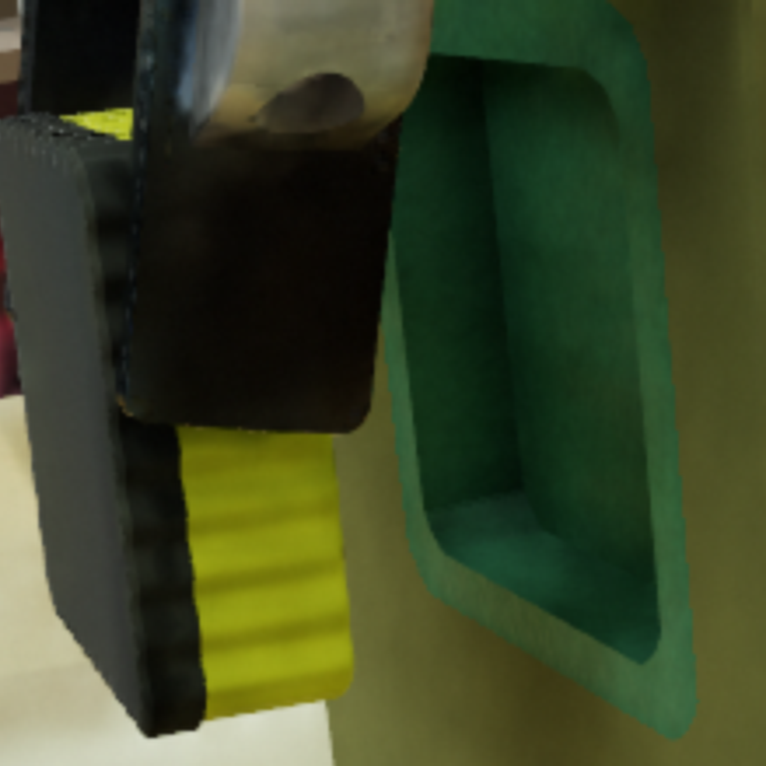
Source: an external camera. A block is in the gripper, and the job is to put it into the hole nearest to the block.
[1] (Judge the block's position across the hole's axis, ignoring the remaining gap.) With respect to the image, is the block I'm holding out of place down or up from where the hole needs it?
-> up
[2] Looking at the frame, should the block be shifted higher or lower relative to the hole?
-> Lower
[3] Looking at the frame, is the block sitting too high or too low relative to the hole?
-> Too high
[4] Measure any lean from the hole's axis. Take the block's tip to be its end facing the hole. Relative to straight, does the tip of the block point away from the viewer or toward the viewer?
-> toward
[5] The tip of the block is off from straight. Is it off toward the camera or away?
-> toward
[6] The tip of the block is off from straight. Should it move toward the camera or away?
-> away
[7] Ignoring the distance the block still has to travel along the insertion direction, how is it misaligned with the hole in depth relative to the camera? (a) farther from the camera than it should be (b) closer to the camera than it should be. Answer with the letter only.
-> a
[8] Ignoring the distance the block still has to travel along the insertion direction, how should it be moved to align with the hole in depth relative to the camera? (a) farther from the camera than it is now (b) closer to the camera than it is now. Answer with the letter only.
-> b
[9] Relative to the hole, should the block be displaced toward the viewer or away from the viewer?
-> Toward the viewer
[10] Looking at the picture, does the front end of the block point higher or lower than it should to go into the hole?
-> lower
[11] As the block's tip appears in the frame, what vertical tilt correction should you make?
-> Tip tilted up
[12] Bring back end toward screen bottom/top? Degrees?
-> Toward screen bottom, 3°
